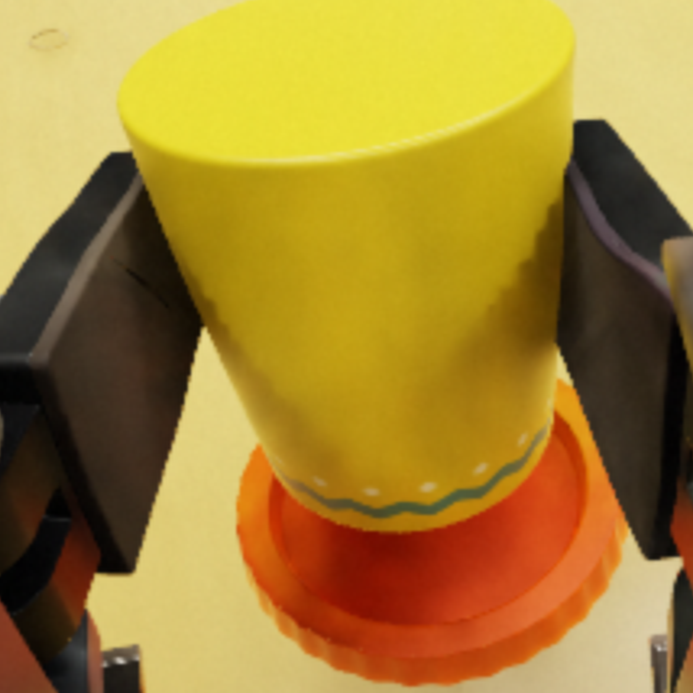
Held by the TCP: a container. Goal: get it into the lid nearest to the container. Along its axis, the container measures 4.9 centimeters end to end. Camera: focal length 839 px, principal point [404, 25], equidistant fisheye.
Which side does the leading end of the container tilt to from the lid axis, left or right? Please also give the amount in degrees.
left, 2°
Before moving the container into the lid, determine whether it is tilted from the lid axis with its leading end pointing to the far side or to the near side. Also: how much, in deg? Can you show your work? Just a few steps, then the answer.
Leading end at [407, 419]
30 mm back along its center line: [371, 218]
If it were straight, that would be at [363, 232]
The difference has a component of 12.2 px to the far side
At about 6.08 px/mm, that's 12.2 / 6.08 = 2.0 mm
Its top leans asin(2.0 / 30) = 4° that way, so its leading end points to the near side
=> near side, 4°
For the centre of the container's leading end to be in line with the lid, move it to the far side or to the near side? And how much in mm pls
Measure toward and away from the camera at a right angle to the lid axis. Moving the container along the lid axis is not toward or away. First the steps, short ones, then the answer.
Leading end at [407, 419], lid at [424, 484]
Gap along the axis ≈ 7.8 mm
Pushed straight in, it lands at [417, 456]
Its miss has a component of 29.0 px to the far side
Scale that way ≈ 6.28 px/mm
Offset = 29.0 / 6.28 = 4.6 mm
=> near side, 4.6 mm
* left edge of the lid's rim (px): [268, 515]
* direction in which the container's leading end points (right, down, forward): [0.12, 0.93, 0.35]
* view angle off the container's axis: 43°
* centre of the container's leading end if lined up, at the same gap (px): [415, 448]
